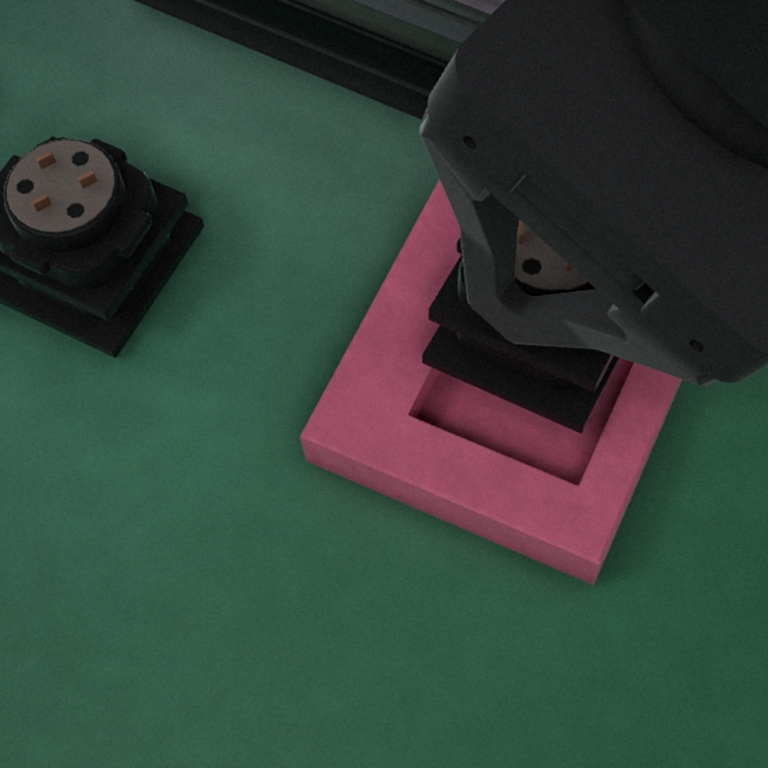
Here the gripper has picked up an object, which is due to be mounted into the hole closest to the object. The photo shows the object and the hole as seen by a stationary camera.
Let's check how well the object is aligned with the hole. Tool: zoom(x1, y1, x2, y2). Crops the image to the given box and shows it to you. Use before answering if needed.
zoom(280, 90, 730, 540)
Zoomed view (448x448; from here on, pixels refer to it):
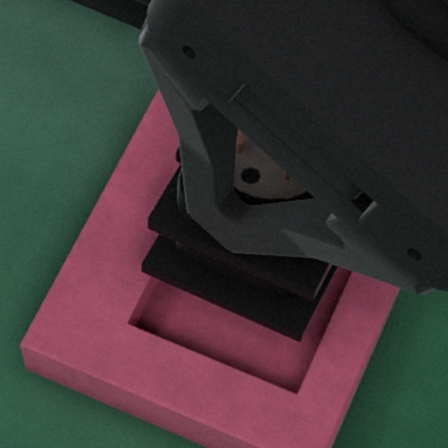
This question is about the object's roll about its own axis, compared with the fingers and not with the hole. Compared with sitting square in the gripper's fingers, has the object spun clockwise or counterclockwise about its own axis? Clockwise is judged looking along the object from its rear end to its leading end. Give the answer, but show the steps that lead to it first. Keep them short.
Across its leading end, its midline runs from [181, 202] to [338, 269]
Square in the fingers, that would run from [189, 192] to [331, 280]
So it's rolled about 9° counterclockwise
=> counterclockwise
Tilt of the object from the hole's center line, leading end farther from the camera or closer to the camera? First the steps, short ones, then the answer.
If it were straight, the object would be seen about 28° from end-on
It's seen about 32° from end-on
Its rear end leans 32 - 28 = 4° farther from the camera, so its leading end points closer to the camera
=> closer
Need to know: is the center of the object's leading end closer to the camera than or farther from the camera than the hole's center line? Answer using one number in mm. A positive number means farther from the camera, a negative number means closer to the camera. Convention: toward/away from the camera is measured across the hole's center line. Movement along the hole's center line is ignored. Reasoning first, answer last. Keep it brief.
Leading end at [259, 235], hole at [249, 277]
Gap along the axis ≈ 2.7 mm
Pushed straight in, it lands at [258, 240]
Its miss has a component of 37.1 px farther from the camera
Scale that way ≈ 3.74 px/mm
Offset = 37.1 / 3.74 = 9.9 mm
=> 9.9
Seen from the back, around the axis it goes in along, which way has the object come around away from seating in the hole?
Clockwise
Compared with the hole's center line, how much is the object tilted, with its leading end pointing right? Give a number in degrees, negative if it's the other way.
-1
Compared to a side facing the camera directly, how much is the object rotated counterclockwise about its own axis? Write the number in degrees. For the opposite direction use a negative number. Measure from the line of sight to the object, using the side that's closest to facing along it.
-18
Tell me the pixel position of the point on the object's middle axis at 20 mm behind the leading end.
[265, 188]
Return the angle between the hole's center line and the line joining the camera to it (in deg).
26
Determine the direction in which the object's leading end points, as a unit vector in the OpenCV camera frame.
[0.02, 0.49, 0.87]
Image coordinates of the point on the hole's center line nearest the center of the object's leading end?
[250, 272]
